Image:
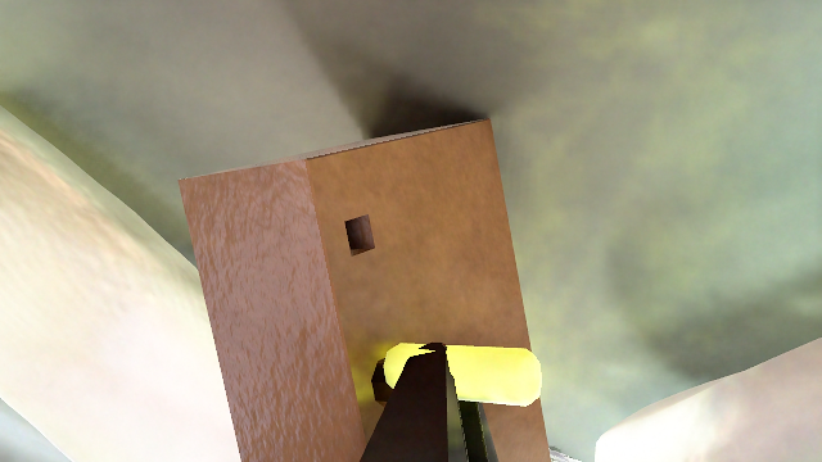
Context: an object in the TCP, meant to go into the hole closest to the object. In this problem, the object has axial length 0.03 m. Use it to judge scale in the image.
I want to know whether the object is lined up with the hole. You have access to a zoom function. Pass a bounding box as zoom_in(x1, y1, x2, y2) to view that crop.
zoom_in(300, 222, 540, 462)
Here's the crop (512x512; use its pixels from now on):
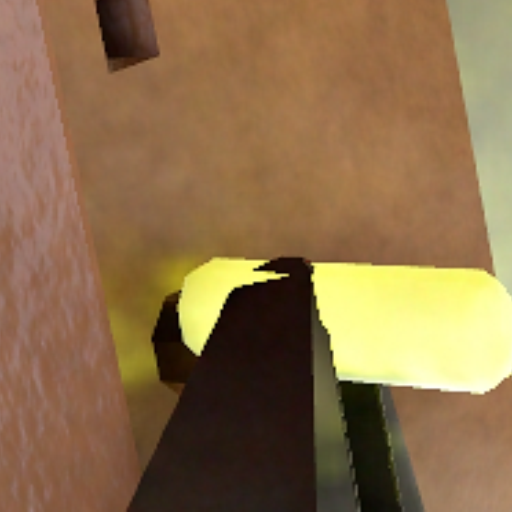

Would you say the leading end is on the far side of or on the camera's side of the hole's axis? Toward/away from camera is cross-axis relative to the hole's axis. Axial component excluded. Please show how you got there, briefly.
Leading end at (199, 311), hole at (190, 341)
Gap along the axis ≈ 0.2 mm
Pushed straight in, it lands at (197, 311)
Its miss has a component of 5.1 px away from the camera
Scale that way ≈ 8.1 px/mm
Offset = 5.1 / 8.1 = 0.6 mm
=> Far side

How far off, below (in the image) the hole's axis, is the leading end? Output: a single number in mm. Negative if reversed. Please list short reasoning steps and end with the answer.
Leading end at (199, 311), hole at (190, 341)
Gap along the axis ≈ 0.2 mm
Pushed straight in, it lands at (197, 311)
Its miss has a component of 31.0 px up in the image
Scale that way ≈ 12.22 px/mm
Offset = 31.0 / 12.22 = 2.5 mm
=> -2.5

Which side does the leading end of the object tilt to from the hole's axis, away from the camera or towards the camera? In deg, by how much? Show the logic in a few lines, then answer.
Leading end at (199, 311)
20 mm back along its center line: (395, 323)
If it were straight, that would be at (395, 322)
The difference has a component of 0.1 px away from the camera
At about 7.77 px/mm, that's 0.1 / 7.77 = 0.0 mm
Its tail end leans asin(0.0 / 20) = 0° that way
=> 0 degrees

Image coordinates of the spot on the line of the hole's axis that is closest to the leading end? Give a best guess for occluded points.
(192, 341)
